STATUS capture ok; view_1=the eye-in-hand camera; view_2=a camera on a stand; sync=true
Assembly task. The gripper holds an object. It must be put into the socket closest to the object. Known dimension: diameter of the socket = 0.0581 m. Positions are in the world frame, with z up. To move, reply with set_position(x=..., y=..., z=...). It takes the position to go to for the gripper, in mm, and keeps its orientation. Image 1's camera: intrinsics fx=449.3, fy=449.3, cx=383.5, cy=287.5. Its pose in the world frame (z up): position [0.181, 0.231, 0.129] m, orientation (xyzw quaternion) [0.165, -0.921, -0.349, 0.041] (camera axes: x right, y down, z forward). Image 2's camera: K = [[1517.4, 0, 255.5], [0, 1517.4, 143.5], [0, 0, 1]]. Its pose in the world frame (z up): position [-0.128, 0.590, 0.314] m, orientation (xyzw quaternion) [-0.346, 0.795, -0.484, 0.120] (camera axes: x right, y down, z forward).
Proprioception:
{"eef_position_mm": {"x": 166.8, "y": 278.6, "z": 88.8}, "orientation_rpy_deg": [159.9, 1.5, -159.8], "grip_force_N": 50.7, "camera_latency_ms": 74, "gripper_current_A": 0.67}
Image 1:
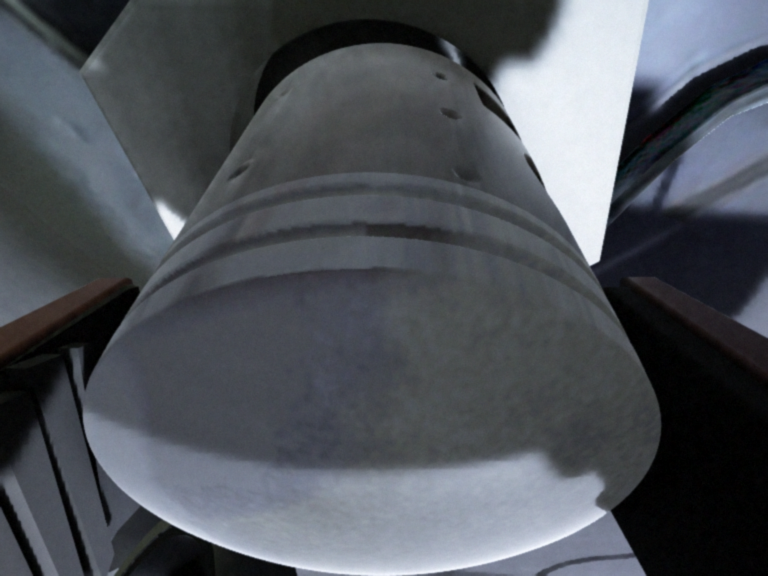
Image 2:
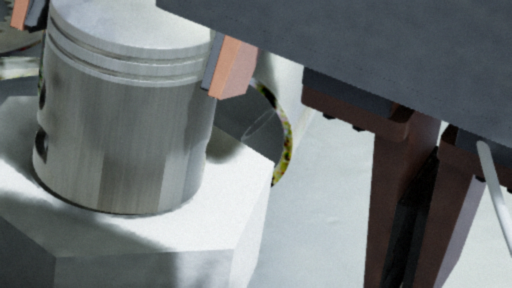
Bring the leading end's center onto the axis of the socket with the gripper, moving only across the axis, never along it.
set_position(x=169.8, y=277.1, z=88.8)
